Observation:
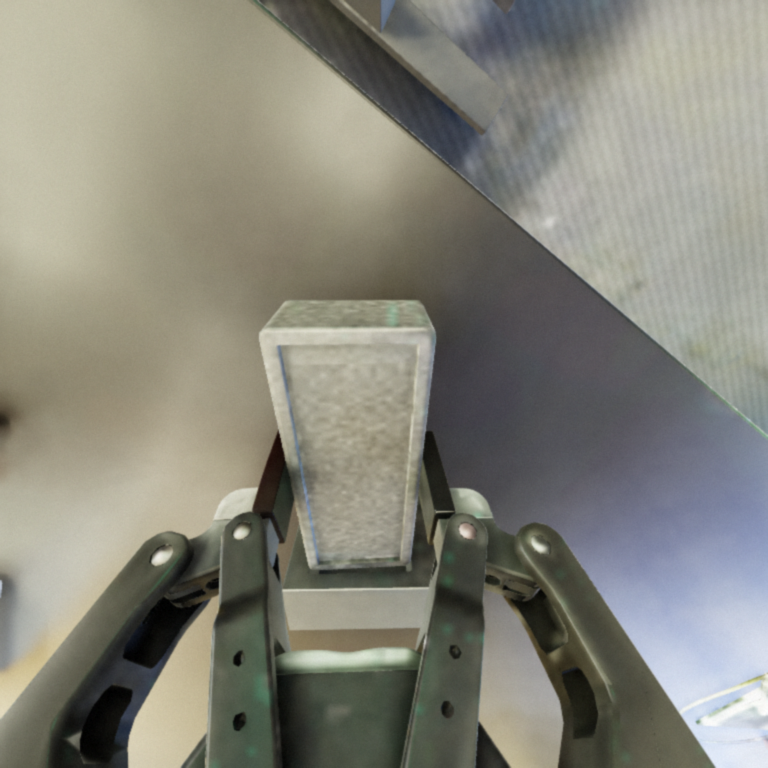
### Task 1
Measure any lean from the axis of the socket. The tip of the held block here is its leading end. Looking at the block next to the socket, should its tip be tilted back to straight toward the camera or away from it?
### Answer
Its tip should be tilted back toward the camera.
